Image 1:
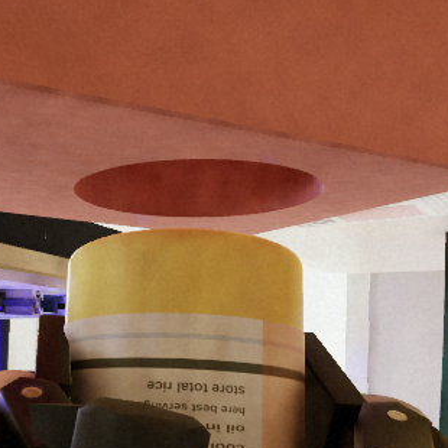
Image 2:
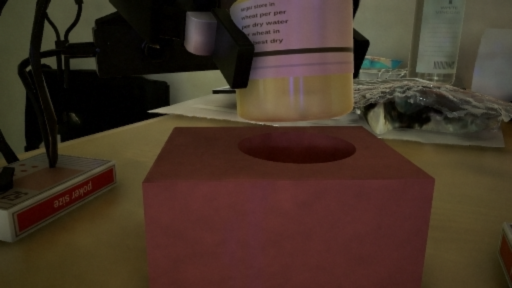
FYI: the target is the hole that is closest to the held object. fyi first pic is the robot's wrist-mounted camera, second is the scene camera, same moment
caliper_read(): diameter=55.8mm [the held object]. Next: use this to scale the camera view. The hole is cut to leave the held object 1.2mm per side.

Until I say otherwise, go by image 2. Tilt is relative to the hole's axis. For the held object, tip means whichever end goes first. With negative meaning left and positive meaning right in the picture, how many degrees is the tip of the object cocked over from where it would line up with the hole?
5°
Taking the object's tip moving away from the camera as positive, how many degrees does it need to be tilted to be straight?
6°
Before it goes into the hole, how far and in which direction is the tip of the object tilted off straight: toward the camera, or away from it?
6° toward the camera
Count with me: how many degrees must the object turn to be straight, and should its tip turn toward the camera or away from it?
6 degrees, away from the camera.
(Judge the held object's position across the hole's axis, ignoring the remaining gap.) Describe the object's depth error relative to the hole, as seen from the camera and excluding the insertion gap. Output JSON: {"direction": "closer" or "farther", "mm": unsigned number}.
{"direction": "closer", "mm": 2.3}
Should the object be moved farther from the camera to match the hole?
Yes
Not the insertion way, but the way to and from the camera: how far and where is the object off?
2.3 mm too close to the camera
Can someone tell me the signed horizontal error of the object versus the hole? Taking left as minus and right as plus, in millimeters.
-1.2 mm
